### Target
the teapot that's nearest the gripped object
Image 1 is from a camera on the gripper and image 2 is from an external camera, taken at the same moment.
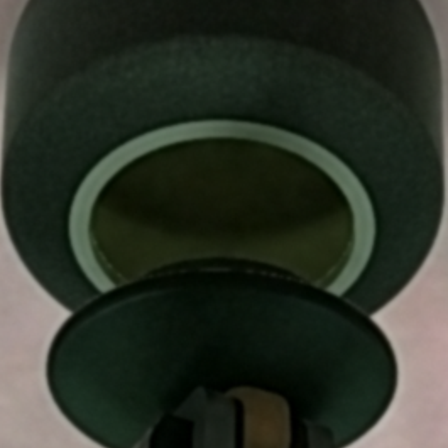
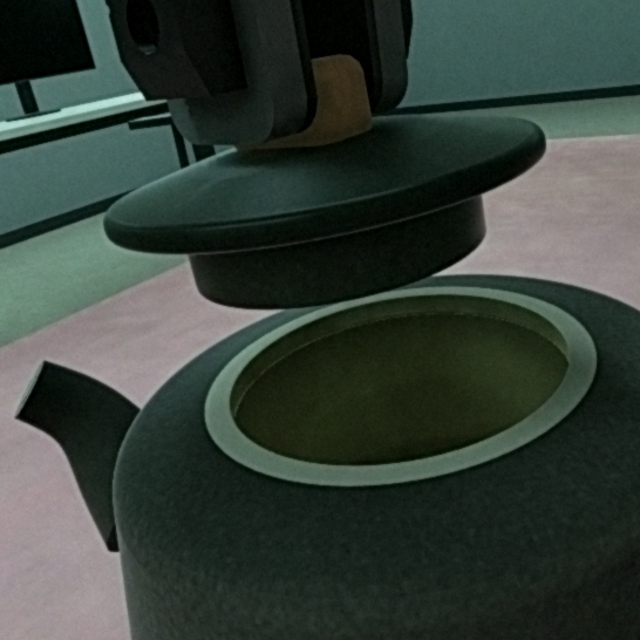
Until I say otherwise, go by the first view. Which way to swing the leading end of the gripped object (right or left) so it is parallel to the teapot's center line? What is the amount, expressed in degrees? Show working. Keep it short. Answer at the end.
Leading end at x=222, y=333
10 mm back along its center line: x=221, y=379
If it were straight, that would be at x=222, y=379
The difference has a component of 0.6 px left
At about 5.82 px/mm, that's 0.6 / 5.82 = 0.1 mm
Its rear end leans asin(0.1 / 10) = 1° that way, so its leading end points right
So: Left, 1°
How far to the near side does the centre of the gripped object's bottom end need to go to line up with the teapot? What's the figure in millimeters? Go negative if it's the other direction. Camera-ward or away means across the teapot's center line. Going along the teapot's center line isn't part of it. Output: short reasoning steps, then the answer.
The first view: leading end at x=222, y=333, teapot at x=222, y=241
The second view: leading end at x=341, y=251, teapot at x=395, y=360
Let g be the gap along the axis, d the offset away from the first view's camera, and s the offset to the right in the first view
s ≈ 0.1 mm
In the first view it looks 16.6 mm out along the axis: 0.72 g + 0.69 d = 16.6
In the second view it looks -4.9 mm across the axis (right is positive): -0.95 d - 0.31 s = -4.9
Solving: g = 18.1 mm, d = 5.1 mm
So: +5.1
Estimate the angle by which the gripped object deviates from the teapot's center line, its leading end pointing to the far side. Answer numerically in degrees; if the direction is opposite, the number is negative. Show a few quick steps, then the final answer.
If it were straight, the gripped object would be seen about 52° from end-on
It's seen about 53° from end-on
Its rear end leans 53 - 52 = 1° to the far side, so its leading end points to the near side
So: -1
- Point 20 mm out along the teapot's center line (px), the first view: x=221, y=324
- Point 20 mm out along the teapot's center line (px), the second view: x=372, y=235
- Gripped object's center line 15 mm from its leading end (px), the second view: x=320, y=149
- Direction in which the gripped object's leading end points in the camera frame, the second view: [0.18, 0.94, 0.30]
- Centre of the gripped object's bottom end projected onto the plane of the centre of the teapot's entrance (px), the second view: x=363, y=361
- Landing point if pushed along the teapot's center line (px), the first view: x=222, y=259
